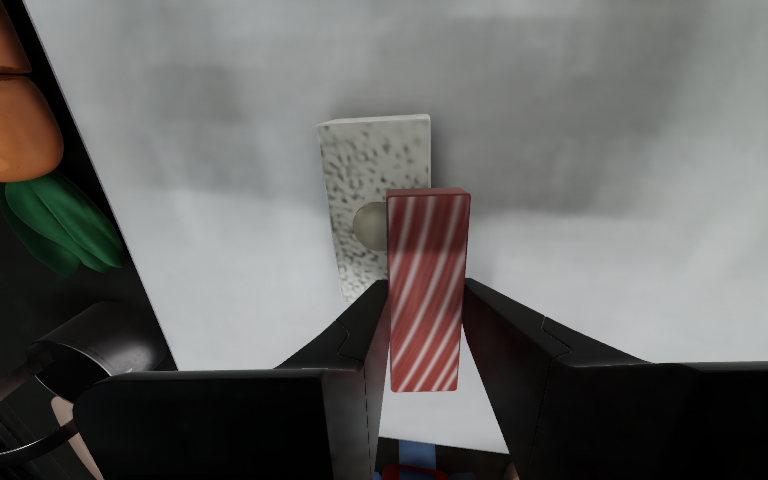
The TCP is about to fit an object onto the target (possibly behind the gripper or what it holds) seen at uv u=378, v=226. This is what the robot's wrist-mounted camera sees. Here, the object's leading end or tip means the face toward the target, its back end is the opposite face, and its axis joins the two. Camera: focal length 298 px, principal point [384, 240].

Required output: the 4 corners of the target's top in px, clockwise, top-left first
[313, 123], [431, 117], [429, 307], [340, 304]
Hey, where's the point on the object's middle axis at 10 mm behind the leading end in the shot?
[425, 304]
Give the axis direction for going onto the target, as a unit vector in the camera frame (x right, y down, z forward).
[0.13, -0.43, 0.89]
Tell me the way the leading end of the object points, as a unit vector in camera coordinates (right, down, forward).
[0.00, -0.34, 0.94]
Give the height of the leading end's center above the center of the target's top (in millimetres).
5.7
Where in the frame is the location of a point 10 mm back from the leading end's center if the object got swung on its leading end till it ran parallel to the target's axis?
[421, 307]
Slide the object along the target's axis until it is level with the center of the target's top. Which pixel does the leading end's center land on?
[422, 281]
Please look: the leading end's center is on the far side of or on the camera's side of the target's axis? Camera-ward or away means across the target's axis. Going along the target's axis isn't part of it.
Far side
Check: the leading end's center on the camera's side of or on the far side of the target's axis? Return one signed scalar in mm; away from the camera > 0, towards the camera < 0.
20.0
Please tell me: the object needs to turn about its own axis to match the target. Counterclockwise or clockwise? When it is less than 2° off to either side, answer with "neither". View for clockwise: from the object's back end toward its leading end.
neither
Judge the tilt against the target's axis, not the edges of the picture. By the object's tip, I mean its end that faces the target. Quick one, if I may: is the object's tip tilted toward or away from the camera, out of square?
Away
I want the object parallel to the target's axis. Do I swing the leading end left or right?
Right
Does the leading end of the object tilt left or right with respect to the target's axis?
Left
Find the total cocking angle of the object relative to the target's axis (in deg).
10
